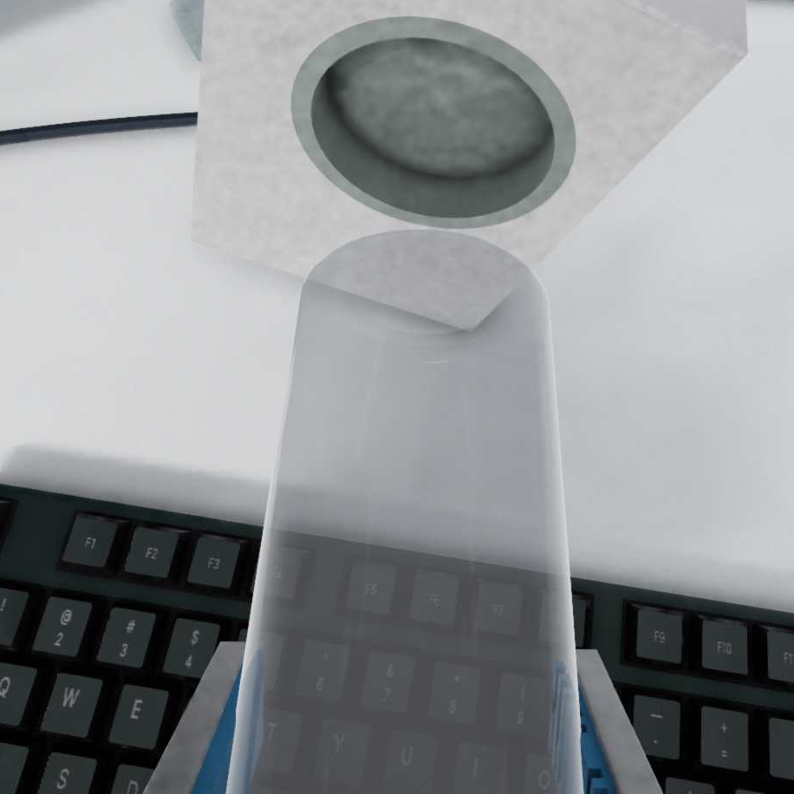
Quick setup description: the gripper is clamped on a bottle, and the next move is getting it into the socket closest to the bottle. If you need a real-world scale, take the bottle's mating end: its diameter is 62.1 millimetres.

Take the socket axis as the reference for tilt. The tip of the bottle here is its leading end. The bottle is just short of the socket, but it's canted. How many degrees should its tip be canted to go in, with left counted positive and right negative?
-7.6°
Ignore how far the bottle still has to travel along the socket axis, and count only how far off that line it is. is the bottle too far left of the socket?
no
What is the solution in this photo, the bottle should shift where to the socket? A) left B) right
A
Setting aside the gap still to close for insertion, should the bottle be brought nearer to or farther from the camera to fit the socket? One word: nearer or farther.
nearer
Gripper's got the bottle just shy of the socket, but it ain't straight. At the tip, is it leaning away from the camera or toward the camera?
Away
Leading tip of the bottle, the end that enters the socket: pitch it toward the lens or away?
Toward the lens
